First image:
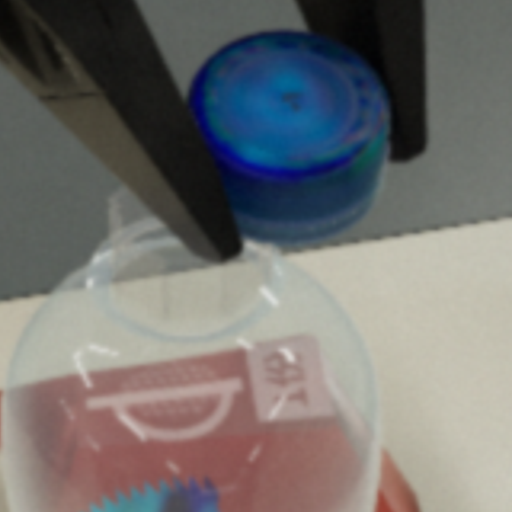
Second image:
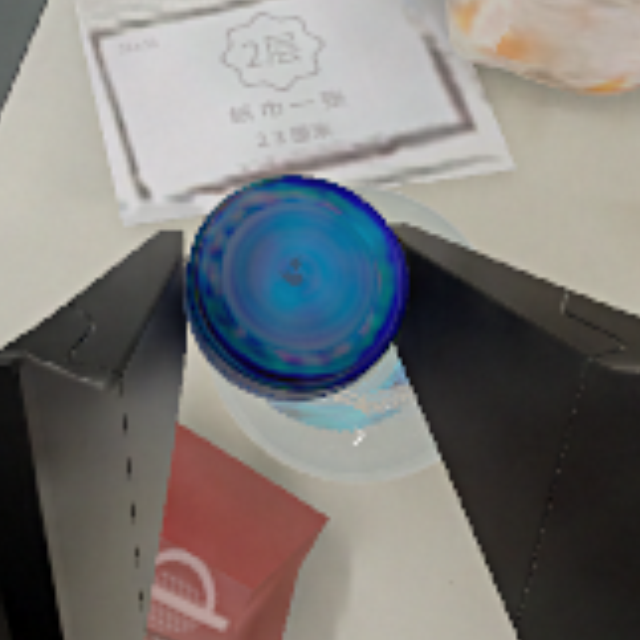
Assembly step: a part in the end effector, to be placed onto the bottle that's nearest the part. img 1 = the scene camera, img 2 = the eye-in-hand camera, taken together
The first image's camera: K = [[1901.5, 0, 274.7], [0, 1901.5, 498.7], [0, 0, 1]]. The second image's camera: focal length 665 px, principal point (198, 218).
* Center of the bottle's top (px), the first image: (189, 212)
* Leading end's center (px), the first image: (284, 167)
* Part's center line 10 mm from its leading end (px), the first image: (286, 125)
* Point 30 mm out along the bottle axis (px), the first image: (184, 52)
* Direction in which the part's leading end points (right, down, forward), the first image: [-0.04, 0.51, 0.86]
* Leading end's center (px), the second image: (285, 299)
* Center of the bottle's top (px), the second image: (376, 331)
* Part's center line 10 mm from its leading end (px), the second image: (293, 284)
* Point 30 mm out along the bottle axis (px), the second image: (411, 341)
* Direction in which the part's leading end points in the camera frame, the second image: [0.01, 0.34, 0.94]
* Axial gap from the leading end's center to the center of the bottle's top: 6 mm
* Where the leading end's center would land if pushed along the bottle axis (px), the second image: (285, 299)
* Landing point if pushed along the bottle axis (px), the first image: (283, 198)
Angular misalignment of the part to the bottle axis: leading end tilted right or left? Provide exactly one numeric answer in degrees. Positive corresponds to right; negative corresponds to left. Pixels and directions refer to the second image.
-6
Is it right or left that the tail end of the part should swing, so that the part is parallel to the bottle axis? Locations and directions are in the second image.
Left
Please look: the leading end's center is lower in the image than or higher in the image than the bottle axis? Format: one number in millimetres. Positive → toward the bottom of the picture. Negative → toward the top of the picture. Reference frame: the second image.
-5
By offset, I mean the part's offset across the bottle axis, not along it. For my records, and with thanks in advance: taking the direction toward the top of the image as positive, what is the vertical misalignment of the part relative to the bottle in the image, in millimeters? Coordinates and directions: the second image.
+5 mm
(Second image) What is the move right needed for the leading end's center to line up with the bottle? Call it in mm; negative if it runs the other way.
15
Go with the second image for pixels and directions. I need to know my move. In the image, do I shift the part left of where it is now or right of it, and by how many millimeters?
Right of it, 15 mm
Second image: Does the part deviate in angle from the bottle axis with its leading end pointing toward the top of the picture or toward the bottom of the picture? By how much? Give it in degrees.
Down, 12°
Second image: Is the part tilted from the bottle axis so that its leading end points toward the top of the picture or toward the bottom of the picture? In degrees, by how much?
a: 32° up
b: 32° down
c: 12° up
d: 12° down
d
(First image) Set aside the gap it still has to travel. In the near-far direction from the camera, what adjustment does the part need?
Move it nearer the camera.
